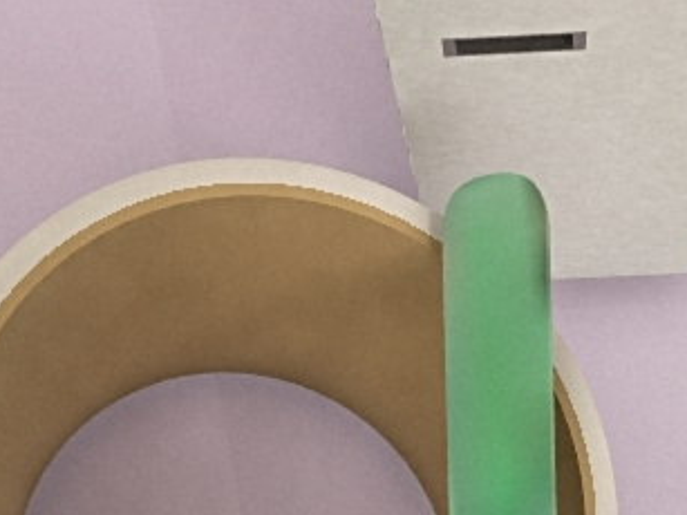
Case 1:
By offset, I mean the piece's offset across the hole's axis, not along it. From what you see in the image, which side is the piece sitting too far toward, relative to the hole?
The left
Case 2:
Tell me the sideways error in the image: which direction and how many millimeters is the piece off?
Left, 2.8 mm
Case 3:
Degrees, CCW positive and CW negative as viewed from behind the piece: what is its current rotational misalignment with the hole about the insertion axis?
14°
